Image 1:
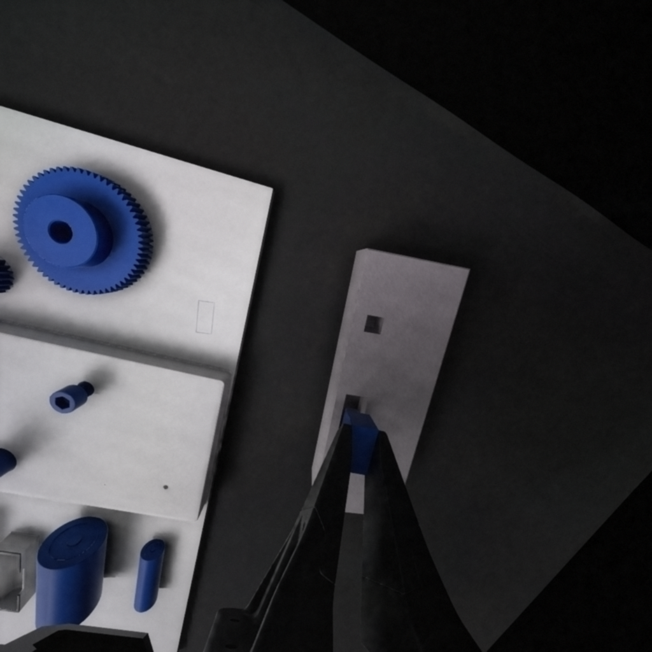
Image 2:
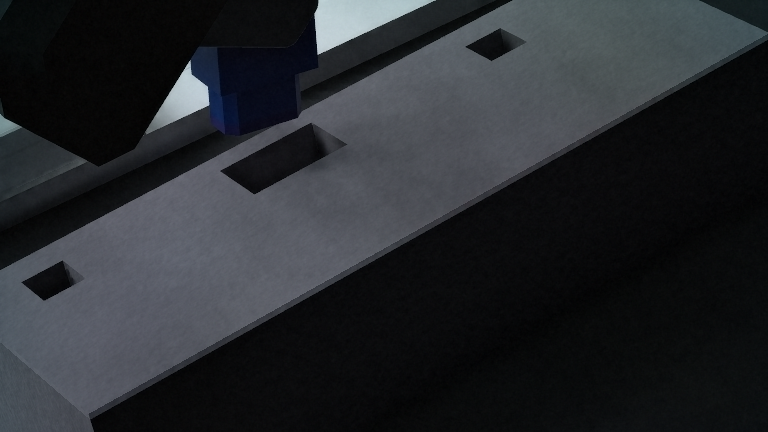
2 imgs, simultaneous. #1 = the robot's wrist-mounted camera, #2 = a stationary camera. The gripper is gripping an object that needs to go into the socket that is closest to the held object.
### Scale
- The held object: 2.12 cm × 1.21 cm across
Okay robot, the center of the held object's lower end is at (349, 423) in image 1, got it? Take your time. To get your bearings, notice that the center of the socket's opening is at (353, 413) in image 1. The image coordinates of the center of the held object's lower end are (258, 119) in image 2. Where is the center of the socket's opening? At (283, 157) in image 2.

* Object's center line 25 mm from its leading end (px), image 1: (359, 448)
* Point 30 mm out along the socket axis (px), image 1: (363, 449)
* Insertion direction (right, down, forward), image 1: [-0.05, -0.23, 0.97]
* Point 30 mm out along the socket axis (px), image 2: (249, 24)
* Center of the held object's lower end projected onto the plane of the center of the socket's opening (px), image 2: (268, 155)
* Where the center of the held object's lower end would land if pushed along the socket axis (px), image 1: (347, 414)
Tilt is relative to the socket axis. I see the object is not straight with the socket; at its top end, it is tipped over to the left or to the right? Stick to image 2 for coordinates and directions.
It is tipped to the right.
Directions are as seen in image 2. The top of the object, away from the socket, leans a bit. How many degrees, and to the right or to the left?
9° to the right
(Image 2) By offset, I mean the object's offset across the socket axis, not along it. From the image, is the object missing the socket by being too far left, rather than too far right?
Yes
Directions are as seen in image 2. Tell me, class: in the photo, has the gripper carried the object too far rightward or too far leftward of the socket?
It has carried it too far leftward.
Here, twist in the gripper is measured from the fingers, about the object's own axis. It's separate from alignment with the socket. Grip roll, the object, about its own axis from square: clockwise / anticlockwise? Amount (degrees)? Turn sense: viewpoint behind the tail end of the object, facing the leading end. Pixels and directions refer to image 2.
Anticlockwise, 1 deg
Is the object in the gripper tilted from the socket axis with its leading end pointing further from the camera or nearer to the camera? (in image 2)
Nearer
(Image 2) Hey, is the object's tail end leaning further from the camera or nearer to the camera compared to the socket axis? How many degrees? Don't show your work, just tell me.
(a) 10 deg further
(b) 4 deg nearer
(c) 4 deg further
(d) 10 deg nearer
c
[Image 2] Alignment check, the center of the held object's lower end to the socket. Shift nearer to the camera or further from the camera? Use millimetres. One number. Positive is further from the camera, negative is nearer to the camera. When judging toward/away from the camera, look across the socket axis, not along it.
-2.2
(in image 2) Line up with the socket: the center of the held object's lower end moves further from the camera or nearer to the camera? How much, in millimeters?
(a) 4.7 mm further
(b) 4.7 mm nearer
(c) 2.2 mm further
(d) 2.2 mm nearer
d
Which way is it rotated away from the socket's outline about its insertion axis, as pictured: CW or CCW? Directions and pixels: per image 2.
CW
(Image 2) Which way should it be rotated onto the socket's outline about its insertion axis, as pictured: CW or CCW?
CCW
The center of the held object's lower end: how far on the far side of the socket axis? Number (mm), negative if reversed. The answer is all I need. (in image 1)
0.1
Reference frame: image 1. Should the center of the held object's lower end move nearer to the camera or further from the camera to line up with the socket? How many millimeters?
Nearer, 0.1 mm
